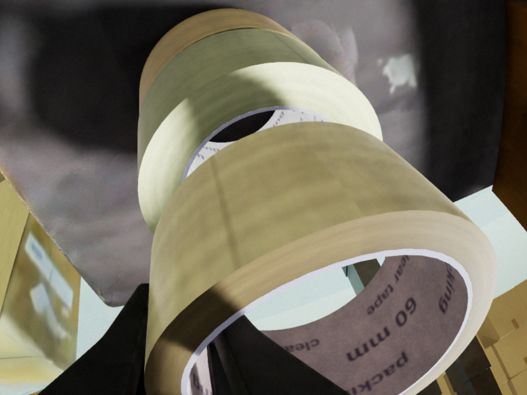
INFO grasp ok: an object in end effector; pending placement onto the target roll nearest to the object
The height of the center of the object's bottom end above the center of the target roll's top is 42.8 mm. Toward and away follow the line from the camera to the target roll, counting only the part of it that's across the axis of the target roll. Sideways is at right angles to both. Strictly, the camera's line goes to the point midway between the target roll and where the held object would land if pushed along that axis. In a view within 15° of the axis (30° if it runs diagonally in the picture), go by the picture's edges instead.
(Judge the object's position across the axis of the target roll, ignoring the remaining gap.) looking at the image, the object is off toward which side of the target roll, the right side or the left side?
the left side
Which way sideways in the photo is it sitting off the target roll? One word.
left
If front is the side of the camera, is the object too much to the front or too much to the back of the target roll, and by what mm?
Too much to the front, 5.4 mm.
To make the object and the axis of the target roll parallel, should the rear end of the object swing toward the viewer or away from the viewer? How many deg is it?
11 degrees away
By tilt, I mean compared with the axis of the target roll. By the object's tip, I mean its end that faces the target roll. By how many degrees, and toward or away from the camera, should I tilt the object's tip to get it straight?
11 degrees, toward the camera.
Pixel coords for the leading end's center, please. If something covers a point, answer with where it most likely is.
[294, 258]
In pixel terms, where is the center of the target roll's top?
[269, 188]
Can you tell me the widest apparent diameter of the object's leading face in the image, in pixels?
276
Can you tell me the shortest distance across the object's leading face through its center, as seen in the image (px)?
209
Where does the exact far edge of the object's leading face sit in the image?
[323, 331]
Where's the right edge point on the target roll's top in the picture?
[383, 135]
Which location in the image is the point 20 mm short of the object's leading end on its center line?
[311, 300]
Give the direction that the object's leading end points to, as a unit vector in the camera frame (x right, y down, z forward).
[-0.01, -0.48, 0.88]
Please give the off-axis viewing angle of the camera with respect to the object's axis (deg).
44
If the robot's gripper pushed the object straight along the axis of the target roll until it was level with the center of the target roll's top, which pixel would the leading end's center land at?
[262, 180]
